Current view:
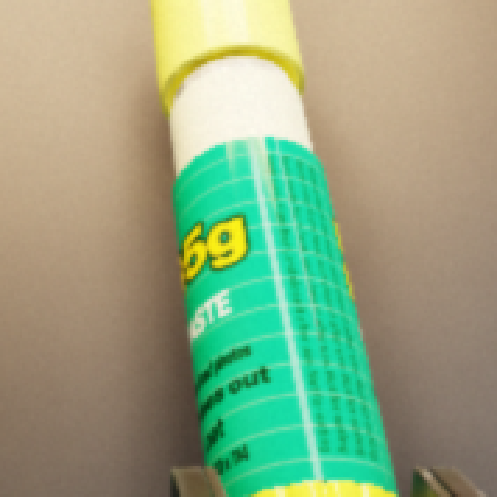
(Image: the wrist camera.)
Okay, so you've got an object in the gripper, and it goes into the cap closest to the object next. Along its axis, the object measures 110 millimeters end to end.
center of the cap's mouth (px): (232, 94)
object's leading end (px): (232, 99)
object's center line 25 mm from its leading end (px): (248, 190)
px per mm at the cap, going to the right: 4.9
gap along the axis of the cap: 1 mm
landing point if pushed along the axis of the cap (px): (231, 93)

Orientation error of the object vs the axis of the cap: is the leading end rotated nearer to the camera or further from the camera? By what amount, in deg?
5° further

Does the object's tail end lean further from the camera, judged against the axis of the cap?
no

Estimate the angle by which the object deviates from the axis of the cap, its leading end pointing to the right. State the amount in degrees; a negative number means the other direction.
-1
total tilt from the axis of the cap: 5°
